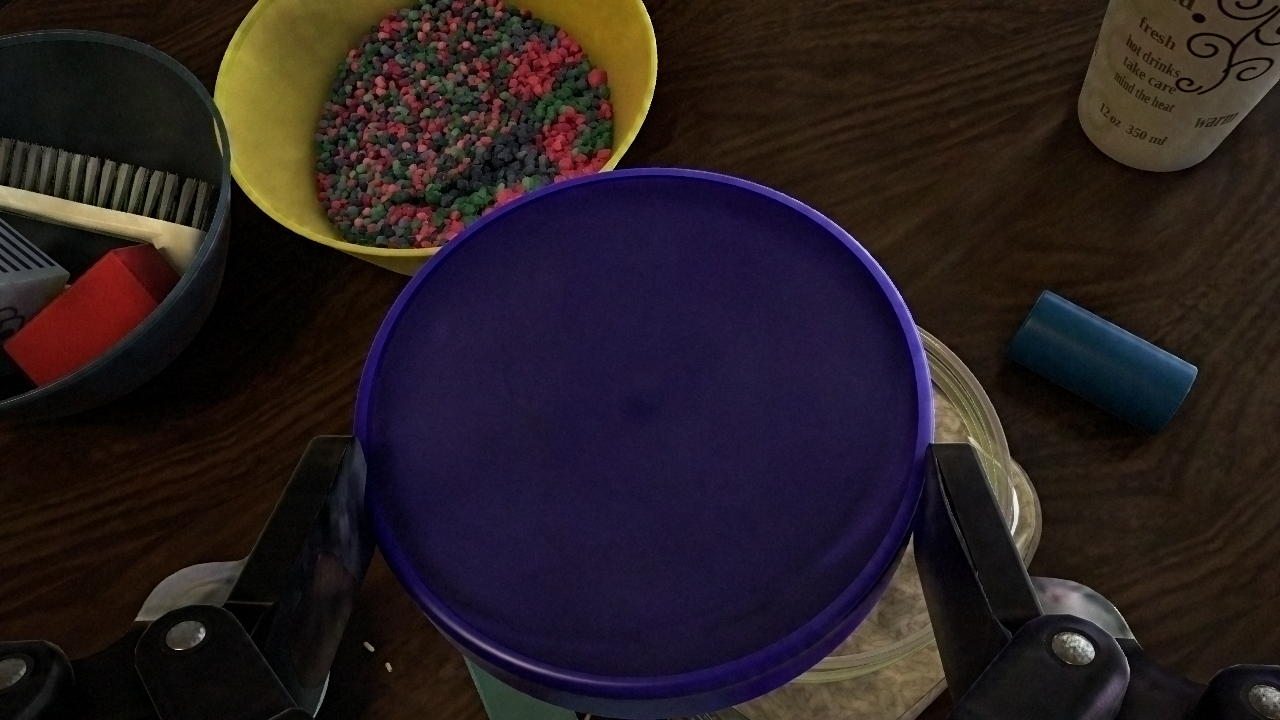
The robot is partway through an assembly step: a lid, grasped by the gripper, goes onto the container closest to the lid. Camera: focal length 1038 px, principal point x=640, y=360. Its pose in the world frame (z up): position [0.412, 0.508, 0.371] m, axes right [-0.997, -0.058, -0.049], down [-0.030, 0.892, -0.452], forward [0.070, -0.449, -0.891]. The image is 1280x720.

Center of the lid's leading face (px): x=647, y=434
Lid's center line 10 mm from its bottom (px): x=643, y=409
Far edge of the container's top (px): x=825, y=292
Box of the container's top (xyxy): [617, 294, 1014, 667]
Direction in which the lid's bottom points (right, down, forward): [0.07, 0.47, 0.88]
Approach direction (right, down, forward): [0.05, 0.45, 0.89]
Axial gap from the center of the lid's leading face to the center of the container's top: 52.8 mm
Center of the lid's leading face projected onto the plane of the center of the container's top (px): x=658, y=527
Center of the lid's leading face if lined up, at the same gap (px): x=843, y=356
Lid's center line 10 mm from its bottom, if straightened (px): x=645, y=410
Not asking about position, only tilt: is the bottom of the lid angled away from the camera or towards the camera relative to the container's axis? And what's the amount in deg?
0.9° towards
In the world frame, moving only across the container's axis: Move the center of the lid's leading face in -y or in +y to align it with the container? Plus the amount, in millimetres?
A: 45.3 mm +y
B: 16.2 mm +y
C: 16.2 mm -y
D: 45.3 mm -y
C
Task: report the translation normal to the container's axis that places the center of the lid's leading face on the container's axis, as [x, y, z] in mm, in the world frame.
[-34.0, -16.2, 0.0]
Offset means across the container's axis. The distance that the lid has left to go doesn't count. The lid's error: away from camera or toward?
Toward the camera.
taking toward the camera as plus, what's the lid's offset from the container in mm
+18.9 mm
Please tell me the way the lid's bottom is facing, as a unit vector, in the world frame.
[-0.03, 0.02, -1.00]
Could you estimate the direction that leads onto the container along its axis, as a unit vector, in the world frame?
[0.00, 0.00, -1.00]
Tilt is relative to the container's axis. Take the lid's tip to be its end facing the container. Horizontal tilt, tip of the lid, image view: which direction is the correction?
Left
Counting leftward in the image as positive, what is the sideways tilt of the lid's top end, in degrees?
1.6°
